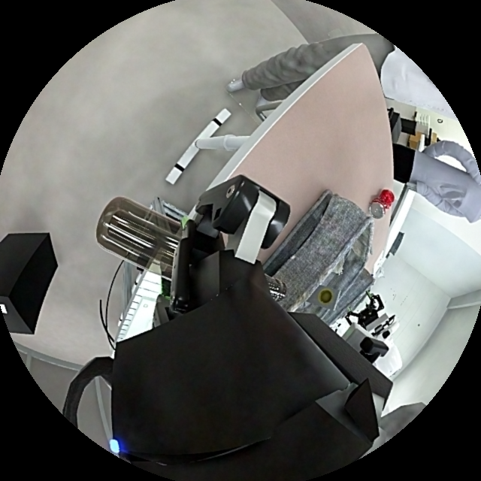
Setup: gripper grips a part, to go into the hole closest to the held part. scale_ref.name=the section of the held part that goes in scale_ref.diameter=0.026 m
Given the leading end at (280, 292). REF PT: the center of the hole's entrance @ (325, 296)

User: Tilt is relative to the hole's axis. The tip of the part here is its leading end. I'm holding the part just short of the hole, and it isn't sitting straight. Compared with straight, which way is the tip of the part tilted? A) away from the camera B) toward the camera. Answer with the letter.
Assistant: B
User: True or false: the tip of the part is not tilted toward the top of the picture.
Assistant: True
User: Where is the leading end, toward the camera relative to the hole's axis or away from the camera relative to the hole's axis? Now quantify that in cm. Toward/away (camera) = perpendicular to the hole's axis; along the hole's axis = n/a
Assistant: Hard to tell from this view: somewhere between 0.70 cm toward and 0.40 cm away. I'd look again from closer, or from another side.
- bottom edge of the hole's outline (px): (324, 302)
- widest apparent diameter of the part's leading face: 22 px
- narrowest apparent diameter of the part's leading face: 13 px
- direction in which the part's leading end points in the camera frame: [0.85, 0.40, 0.33]
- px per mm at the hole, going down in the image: 0.5
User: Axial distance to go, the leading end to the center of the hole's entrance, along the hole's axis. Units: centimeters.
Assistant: Unclear at this size: probably 19.10 to 23.10 cm. A closer look would help.
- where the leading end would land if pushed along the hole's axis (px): (324, 299)
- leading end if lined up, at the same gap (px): (281, 286)
